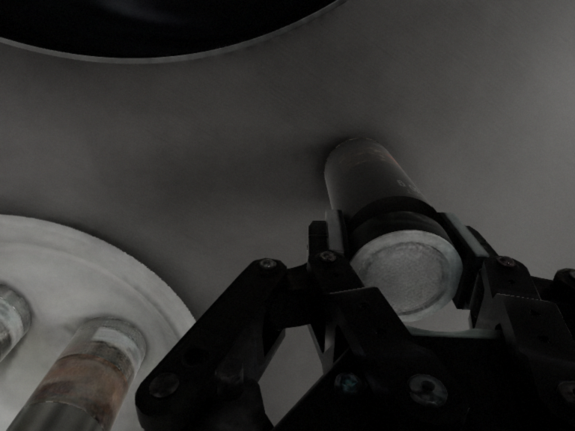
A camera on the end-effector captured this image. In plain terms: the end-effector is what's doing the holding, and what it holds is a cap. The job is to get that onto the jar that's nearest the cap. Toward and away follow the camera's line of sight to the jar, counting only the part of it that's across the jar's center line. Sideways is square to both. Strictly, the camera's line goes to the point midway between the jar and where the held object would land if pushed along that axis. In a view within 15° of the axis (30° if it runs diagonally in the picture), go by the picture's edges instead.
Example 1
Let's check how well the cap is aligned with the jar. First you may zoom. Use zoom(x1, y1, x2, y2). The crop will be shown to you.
zoom(300, 180, 480, 360)
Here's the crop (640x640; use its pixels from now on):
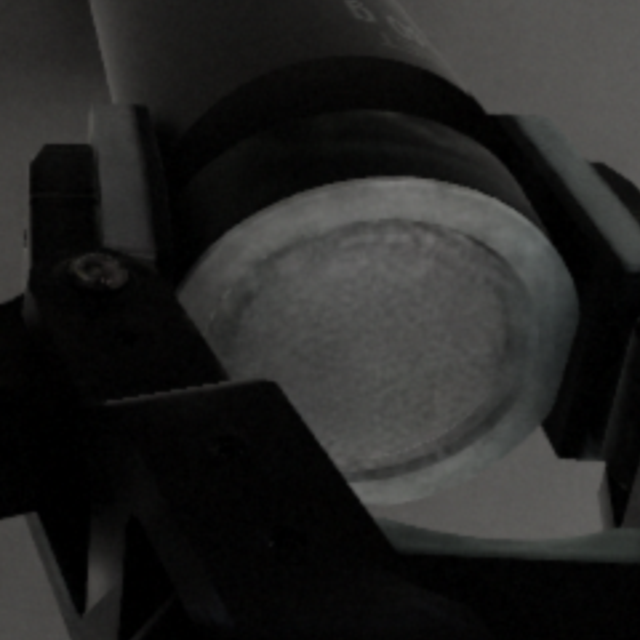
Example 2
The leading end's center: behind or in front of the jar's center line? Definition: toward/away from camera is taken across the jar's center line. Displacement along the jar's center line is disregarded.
Behind
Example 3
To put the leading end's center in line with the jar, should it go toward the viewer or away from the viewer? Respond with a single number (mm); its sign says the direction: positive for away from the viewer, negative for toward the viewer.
-0.7
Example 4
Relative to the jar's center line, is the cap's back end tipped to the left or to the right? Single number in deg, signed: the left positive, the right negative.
3
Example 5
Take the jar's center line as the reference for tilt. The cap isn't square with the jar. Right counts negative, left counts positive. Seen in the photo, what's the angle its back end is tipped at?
3°
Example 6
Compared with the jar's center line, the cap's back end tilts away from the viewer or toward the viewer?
Away
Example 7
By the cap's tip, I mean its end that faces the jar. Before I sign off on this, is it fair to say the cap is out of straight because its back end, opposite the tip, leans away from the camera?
Yes
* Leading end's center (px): (337, 279)
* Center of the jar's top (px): (331, 226)
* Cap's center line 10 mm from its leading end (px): (359, 340)
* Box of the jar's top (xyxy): [148, 55, 517, 379]
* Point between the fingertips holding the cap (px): (297, 177)
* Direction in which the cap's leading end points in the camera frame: [0.02, -0.50, 0.86]
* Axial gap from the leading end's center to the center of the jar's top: 8.8 mm
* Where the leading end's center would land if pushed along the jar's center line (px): (318, 237)
